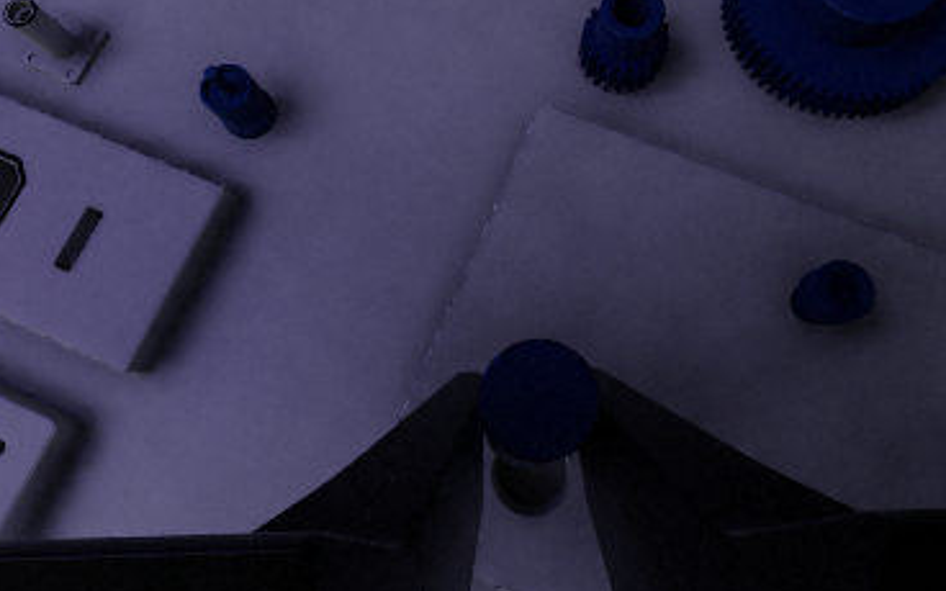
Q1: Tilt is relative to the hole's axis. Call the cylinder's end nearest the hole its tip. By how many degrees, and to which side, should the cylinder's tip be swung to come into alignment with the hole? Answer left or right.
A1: 3 degrees, right
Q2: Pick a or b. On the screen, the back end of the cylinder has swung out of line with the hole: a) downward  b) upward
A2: b
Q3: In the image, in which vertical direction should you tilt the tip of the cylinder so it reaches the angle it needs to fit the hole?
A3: Up
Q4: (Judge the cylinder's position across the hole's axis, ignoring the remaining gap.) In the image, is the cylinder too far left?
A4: Yes
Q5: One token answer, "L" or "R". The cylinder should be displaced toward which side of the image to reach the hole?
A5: R
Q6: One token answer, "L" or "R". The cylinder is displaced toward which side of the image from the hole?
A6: L
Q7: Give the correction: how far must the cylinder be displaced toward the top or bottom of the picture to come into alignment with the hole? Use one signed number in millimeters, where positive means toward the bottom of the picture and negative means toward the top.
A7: +9.9 mm
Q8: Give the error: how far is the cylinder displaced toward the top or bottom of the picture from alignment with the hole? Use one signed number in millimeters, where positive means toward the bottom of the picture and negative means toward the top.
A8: -9.9 mm
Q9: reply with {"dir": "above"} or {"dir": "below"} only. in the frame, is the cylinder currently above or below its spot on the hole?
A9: {"dir": "above"}
